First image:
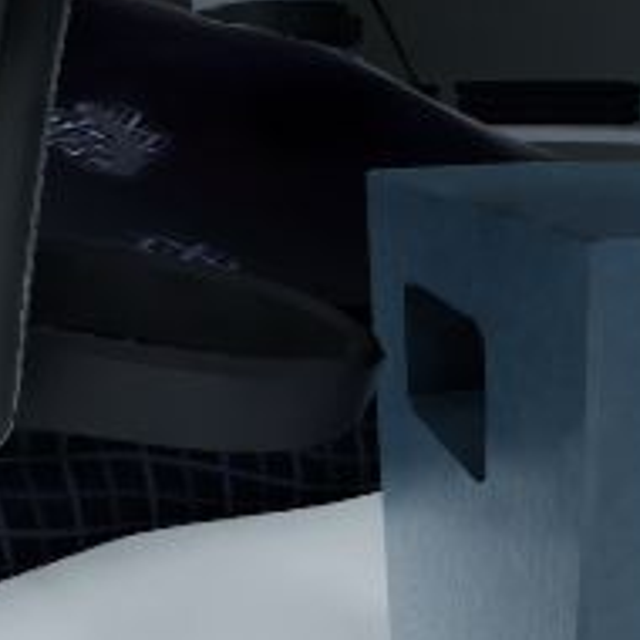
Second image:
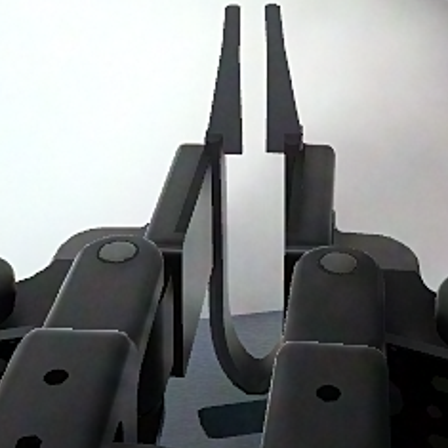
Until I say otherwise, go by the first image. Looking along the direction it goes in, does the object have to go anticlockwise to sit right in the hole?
Yes
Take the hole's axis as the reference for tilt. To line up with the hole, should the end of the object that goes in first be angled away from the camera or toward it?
toward
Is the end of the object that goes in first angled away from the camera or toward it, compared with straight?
away
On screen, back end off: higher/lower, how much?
Higher, 16°
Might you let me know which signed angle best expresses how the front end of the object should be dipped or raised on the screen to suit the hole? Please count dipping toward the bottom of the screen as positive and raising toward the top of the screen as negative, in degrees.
-16°
